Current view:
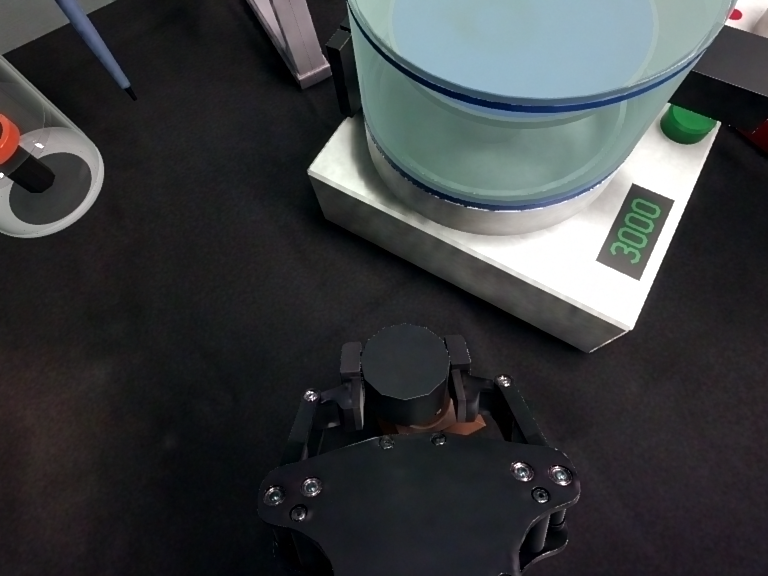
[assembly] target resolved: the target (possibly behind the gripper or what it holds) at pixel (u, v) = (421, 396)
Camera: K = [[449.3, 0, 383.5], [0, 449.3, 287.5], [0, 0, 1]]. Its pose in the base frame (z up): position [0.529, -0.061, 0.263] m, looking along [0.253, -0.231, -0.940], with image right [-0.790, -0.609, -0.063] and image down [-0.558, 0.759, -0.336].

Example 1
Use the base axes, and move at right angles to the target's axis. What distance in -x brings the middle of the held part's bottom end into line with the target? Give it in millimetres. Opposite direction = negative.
7
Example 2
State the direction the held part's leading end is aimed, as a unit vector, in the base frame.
[-0.23, 0.31, -0.92]
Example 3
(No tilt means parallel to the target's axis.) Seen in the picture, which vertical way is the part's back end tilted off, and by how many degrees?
Up, 23°
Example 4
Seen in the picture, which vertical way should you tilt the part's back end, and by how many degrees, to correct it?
Down, 23°
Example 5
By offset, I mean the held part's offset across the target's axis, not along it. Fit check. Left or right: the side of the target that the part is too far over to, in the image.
Left
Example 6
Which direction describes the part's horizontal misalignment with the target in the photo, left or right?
Left
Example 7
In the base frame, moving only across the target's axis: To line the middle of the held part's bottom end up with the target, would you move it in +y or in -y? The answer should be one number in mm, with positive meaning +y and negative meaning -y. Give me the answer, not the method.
-2
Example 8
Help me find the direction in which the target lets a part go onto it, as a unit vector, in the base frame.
[0.00, 0.00, -1.00]
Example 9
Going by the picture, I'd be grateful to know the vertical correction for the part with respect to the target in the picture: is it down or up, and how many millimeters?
Down, 3 mm
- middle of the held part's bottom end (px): (405, 387)
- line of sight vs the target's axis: 6°
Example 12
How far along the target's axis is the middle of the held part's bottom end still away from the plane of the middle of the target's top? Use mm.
Unclear from nearly end-on: probably 0 to 20 mm. A look from the side would help.
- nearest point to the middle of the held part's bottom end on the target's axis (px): (422, 394)
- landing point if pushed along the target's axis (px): (406, 389)
